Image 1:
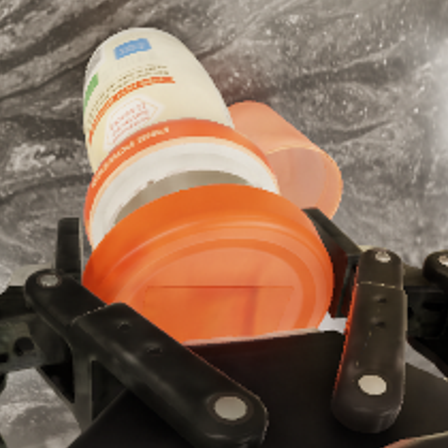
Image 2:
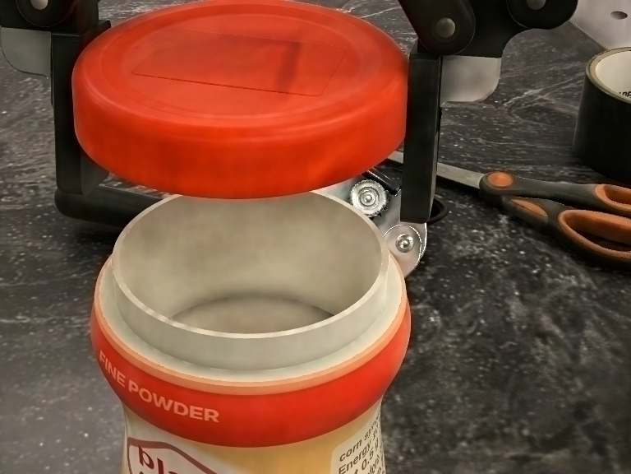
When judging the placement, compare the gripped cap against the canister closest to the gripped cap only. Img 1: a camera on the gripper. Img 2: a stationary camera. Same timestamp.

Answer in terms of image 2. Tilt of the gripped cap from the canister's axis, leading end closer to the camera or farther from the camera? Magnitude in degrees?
Closer, 1°
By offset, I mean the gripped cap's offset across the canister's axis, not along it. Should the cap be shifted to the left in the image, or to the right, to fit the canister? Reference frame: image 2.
It should be shifted to the right.
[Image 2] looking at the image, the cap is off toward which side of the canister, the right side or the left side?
the left side
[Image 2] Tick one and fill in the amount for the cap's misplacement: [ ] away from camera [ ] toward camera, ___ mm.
Away from camera, 7.9 mm
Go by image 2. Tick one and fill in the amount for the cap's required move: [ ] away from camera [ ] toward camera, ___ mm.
Toward camera, 7.9 mm
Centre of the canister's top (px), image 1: (193, 243)
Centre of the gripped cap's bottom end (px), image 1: (204, 289)
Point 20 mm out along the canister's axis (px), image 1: (204, 281)
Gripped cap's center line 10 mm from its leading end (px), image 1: (211, 313)
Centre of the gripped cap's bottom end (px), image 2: (243, 114)
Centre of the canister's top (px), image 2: (250, 250)
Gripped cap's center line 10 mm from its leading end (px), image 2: (242, 73)
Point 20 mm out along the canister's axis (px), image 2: (250, 175)
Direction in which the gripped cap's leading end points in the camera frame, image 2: [-0.01, 0.84, 0.54]
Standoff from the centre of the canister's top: 31.2 mm
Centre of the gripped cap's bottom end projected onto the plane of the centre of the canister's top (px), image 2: (244, 232)
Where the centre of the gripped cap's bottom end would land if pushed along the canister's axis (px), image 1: (186, 227)
